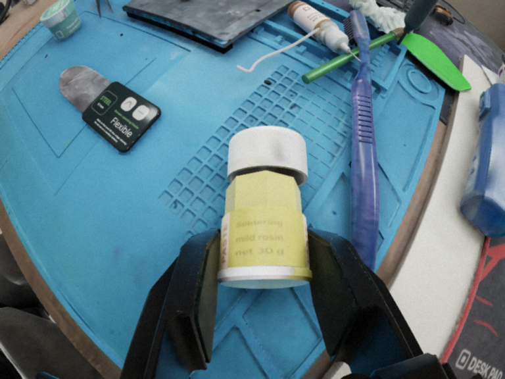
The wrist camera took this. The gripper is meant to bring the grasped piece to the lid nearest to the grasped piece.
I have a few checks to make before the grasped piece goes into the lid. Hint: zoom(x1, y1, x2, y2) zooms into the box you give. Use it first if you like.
zoom(170, 130, 350, 310)
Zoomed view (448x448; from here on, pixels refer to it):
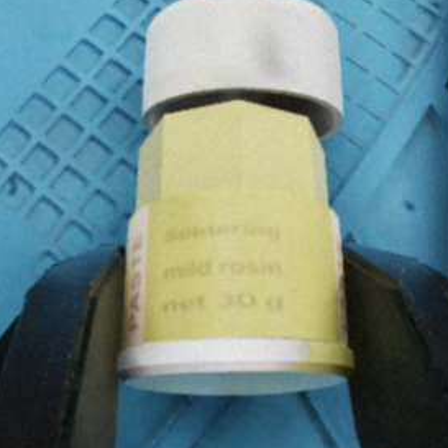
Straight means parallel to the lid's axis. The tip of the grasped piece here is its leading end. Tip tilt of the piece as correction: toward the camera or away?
As correction, the tip should be tilted 12° toward the camera.
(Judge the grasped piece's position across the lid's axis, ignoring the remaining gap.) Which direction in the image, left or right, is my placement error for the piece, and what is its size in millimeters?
Left, 1.8 mm
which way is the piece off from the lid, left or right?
left
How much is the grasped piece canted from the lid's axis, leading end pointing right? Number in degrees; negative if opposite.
-1
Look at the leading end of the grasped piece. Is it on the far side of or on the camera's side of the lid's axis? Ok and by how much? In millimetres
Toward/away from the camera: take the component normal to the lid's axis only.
2.5 mm to the camera's side
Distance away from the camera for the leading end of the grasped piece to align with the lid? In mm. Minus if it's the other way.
2.5
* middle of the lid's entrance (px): x=242, y=125
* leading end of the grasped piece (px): x=232, y=149
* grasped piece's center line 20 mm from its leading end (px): x=234, y=266
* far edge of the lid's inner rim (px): x=242, y=150
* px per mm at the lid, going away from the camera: 1.8
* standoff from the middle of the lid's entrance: 5.1 mm
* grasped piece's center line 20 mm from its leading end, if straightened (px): x=231, y=271
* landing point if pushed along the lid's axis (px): x=232, y=120
